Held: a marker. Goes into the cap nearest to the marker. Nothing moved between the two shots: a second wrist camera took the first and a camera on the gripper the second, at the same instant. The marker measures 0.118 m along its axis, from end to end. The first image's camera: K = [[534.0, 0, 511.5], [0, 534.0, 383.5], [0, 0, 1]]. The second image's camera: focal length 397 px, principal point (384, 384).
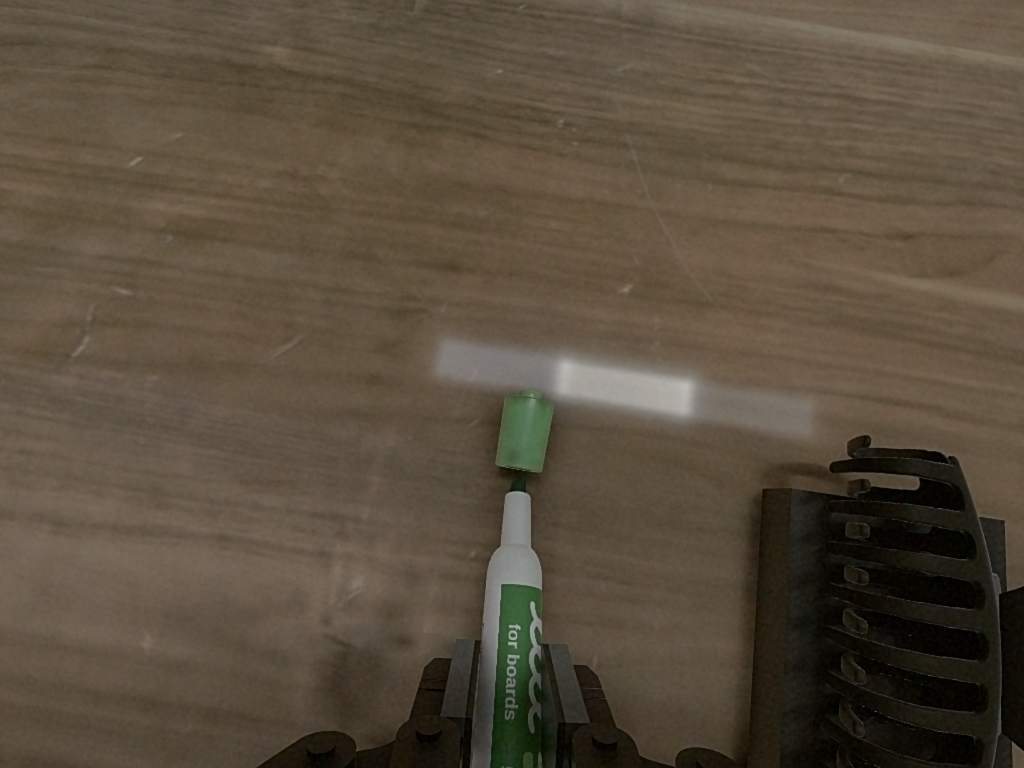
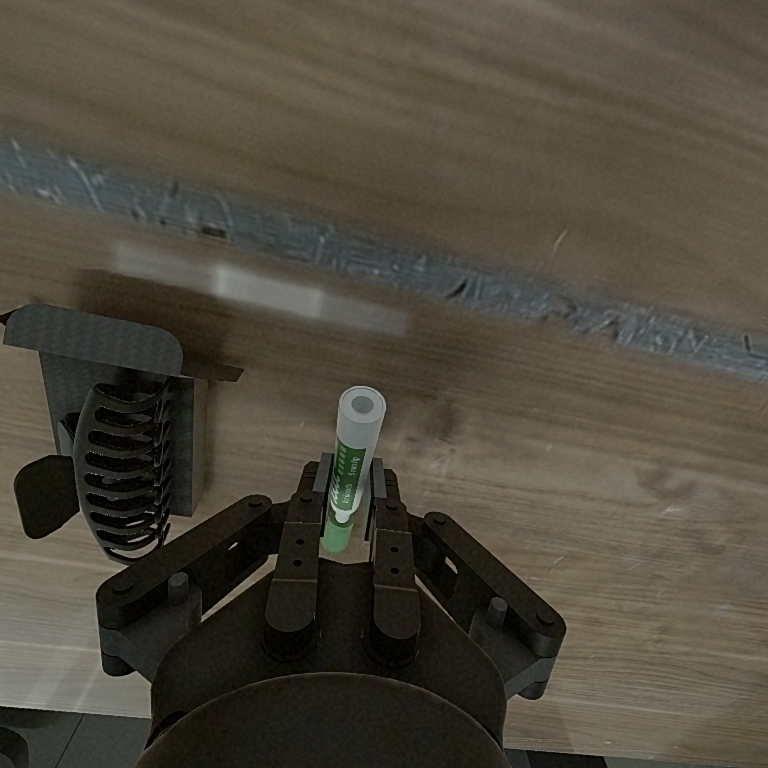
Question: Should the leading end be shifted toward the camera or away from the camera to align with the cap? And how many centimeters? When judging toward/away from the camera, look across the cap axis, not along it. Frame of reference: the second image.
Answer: away, 0.5 cm
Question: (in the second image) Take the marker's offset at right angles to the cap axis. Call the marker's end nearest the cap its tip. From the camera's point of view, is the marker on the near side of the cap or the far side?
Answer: The near side.
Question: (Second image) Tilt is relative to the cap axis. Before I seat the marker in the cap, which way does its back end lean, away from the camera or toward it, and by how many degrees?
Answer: Toward the camera, by 21 degrees.
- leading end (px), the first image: (521, 475)
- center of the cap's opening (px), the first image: (518, 468)
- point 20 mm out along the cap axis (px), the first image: (508, 529)
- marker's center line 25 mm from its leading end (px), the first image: (518, 554)
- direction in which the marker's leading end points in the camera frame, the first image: [0.05, -0.85, 0.53]
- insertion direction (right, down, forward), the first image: [0.17, -0.97, 0.20]
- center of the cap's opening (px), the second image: (341, 517)
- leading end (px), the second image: (340, 521)
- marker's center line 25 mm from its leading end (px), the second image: (343, 504)
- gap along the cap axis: 0.2 cm
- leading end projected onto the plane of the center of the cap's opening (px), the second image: (339, 524)
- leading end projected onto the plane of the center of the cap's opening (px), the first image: (522, 468)
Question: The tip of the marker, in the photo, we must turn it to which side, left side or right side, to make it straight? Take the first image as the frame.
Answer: right
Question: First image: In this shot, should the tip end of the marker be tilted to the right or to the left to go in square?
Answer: It should be tilted to the right.
